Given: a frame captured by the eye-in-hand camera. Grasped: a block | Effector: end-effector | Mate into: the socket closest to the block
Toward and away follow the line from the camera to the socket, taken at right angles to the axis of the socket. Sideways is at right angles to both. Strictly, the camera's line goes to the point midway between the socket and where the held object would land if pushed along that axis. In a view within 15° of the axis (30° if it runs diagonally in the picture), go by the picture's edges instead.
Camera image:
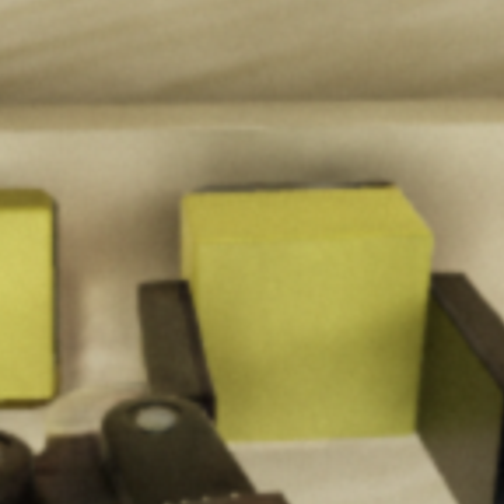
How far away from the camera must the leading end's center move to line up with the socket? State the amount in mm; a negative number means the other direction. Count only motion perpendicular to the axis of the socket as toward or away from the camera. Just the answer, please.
5.6
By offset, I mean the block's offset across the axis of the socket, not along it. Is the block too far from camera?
No
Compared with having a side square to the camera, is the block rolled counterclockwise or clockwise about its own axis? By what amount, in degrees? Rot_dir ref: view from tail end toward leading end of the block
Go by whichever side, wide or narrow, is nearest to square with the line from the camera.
23 degrees clockwise
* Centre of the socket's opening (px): [289, 296]
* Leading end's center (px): [286, 287]
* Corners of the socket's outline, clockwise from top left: [182, 184], [410, 180], [388, 400], [176, 405]
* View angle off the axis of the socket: 27 degrees
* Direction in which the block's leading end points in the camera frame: [-0.04, -0.40, 0.92]
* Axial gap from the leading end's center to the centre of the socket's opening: 7.8 mm
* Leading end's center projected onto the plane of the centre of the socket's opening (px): [275, 266]
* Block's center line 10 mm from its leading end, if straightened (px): [300, 316]
